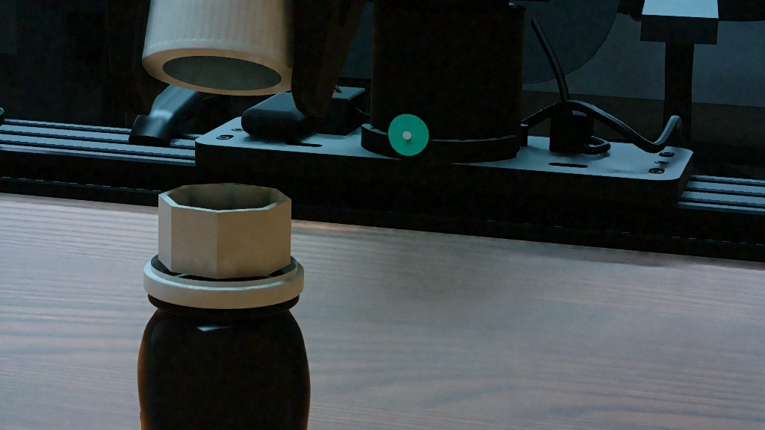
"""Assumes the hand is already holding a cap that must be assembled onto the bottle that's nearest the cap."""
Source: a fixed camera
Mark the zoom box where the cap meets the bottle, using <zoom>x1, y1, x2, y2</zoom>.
<zoom>60, 20, 380, 340</zoom>
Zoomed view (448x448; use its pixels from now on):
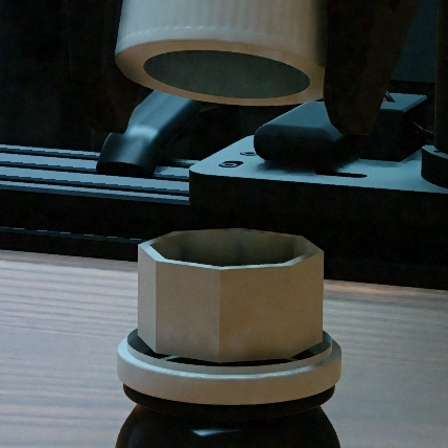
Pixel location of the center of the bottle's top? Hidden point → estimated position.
(230, 248)
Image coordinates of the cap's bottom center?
(226, 75)
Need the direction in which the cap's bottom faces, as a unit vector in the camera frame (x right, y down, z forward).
[-0.08, 0.97, -0.21]
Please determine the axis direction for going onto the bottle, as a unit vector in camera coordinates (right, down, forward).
[-0.03, 0.97, 0.23]
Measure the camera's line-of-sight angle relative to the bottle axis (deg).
77 deg
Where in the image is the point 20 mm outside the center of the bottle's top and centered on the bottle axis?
(232, 98)
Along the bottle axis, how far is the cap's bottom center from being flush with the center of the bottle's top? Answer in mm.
22 mm
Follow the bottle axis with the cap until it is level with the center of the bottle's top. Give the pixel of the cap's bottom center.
(225, 239)
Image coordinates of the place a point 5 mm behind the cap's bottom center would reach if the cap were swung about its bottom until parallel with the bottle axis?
(227, 37)
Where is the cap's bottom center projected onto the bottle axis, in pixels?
(232, 81)
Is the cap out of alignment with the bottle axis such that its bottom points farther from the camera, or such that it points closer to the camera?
closer
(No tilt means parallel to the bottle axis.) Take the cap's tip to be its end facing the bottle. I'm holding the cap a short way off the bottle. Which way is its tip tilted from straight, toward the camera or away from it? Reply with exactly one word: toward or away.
toward
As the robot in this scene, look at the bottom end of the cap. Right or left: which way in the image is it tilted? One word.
left
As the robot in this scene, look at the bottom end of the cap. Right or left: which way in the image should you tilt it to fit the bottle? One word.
right
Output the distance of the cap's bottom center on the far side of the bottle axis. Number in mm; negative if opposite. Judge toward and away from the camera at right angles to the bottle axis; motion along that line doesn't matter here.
5
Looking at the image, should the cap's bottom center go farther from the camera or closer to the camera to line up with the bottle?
closer
